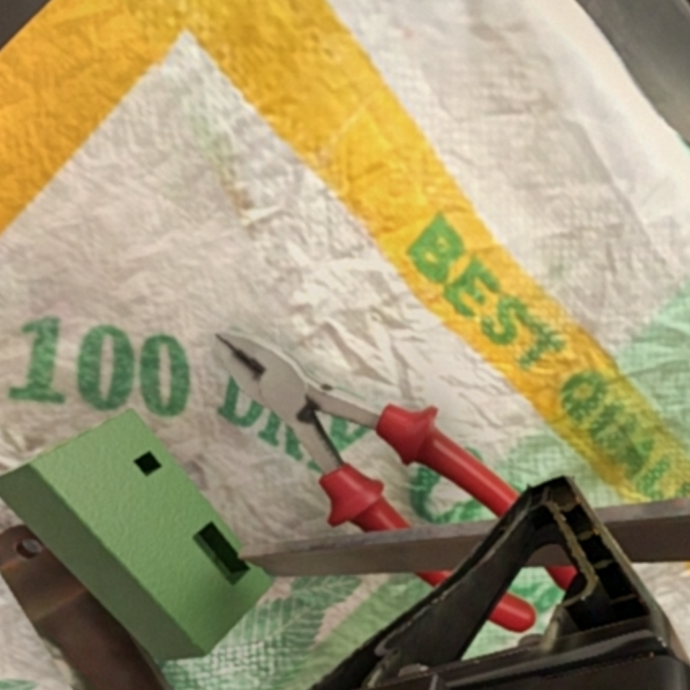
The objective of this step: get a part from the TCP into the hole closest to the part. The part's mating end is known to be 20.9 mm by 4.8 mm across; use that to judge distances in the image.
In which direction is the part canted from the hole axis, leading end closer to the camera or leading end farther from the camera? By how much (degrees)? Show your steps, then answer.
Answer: If it were straight, the part would be seen about 36° from end-on
It's seen about 31° from end-on
Its rear end leans 36 - 31 = 5° closer to the camera, so its leading end points farther from the camera
=> 5° farther

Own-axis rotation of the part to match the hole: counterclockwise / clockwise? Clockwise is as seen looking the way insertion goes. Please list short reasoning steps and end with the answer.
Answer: Across its leading end, its midline runs from (260,568) to (265,556)
Matched to the hole, that would run from (258,566) to (267,558)
So it's rolled about 25° counterclockwise
=> clockwise

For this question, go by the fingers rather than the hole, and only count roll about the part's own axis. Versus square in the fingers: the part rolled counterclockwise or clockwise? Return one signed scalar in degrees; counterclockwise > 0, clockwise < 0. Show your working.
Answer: Across its leading end, its midline runs from (260,568) to (265,556)
Square in the fingers, that would run from (258,567) to (267,558)
So it's rolled about 19° counterclockwise
=> 19
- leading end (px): (263,562)
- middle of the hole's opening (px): (222,553)
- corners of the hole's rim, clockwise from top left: (191,537), (211,520), (250,569), (232,586)
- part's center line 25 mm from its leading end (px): (301,559)
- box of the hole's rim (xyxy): [191, 520, 250, 586]
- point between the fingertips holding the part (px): (575,528)
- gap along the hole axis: 24.6 mm
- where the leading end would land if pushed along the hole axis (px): (224,570)
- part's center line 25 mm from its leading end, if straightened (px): (306,553)
